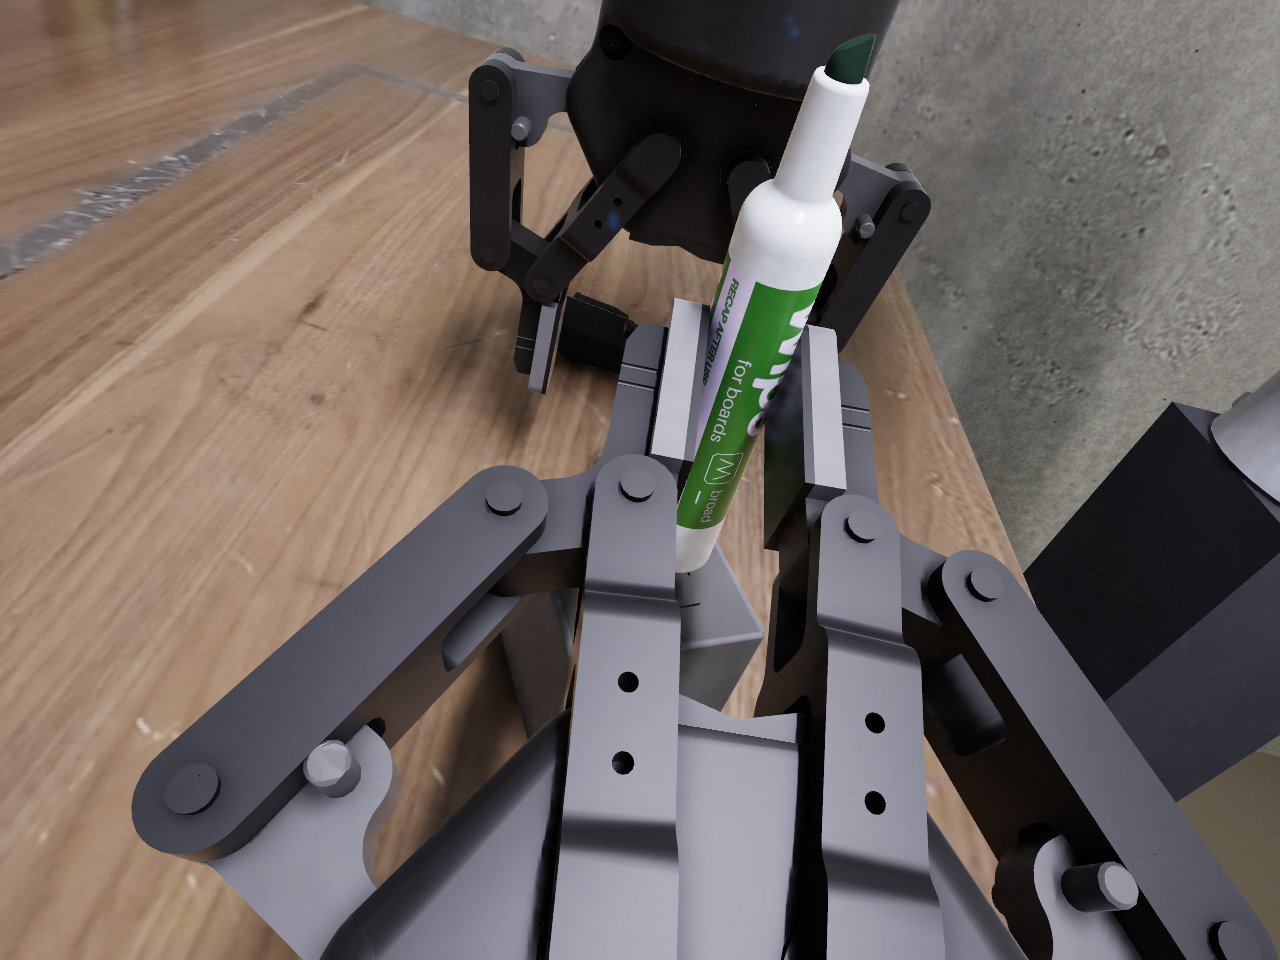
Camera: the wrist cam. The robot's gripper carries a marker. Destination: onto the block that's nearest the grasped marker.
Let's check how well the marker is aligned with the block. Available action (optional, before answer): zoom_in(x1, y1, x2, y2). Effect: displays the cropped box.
zoom_in(410, 170, 1020, 780)
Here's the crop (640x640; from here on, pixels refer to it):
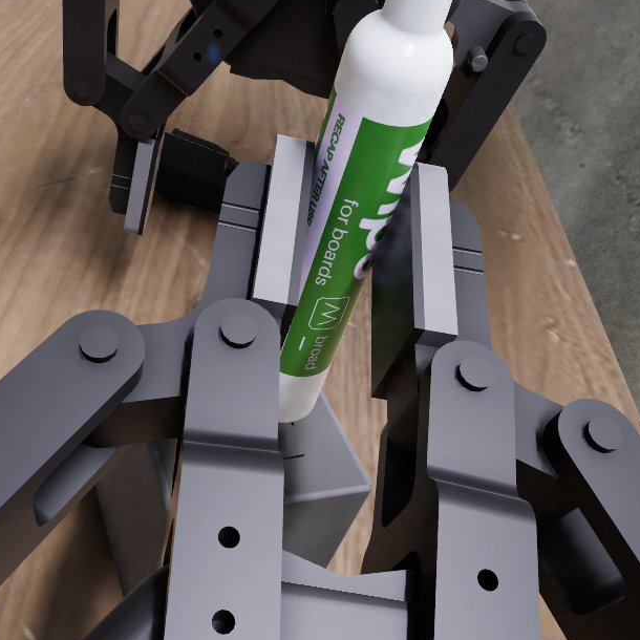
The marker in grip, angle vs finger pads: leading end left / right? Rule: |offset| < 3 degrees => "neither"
neither
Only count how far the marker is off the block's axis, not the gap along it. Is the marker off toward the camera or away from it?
toward
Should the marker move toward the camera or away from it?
away
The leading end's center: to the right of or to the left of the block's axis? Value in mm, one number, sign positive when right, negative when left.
6.2
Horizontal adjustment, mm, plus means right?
-6.2 mm
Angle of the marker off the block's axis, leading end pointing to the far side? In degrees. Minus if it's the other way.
10
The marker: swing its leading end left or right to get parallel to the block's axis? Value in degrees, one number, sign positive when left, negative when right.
1
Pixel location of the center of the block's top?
[241, 417]
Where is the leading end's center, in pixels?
[278, 391]
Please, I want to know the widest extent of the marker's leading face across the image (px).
76 px
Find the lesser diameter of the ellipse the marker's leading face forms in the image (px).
60 px
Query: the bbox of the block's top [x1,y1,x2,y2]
[116, 339, 375, 520]
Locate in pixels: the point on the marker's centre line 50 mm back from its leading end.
[332, 240]
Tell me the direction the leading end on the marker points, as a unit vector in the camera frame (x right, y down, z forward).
[-0.17, 0.63, 0.76]
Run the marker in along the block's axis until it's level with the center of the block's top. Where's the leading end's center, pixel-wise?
[260, 437]
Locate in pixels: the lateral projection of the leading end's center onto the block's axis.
[258, 370]
